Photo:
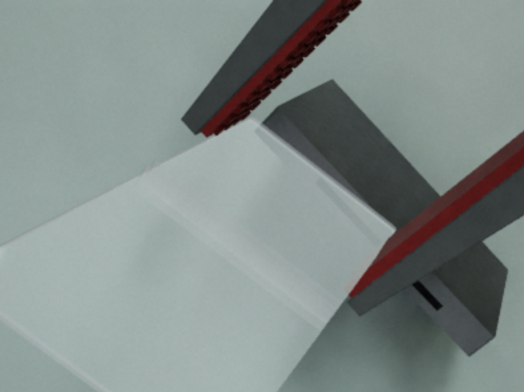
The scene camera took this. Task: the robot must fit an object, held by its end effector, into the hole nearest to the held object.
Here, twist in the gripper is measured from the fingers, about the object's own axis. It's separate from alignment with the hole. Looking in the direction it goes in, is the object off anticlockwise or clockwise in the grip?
anticlockwise
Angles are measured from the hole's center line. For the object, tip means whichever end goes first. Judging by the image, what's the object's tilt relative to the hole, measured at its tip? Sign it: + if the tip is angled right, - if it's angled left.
2.9°
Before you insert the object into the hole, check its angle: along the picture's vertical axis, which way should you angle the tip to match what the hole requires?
Down
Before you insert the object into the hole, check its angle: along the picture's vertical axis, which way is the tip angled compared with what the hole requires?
Up
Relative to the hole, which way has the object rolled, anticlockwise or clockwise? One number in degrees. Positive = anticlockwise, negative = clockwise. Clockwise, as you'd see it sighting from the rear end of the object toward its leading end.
10.0
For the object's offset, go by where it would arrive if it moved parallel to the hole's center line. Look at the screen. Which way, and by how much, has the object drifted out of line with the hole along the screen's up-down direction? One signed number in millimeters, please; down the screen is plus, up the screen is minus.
-19.6 mm
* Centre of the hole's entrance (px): (380, 245)
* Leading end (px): (323, 174)
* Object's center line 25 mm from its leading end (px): (290, 202)
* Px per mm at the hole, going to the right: 3.6
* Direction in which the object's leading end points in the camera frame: [0.24, -0.42, 0.88]
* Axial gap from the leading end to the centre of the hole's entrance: 2.9 mm
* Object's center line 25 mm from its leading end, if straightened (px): (295, 199)
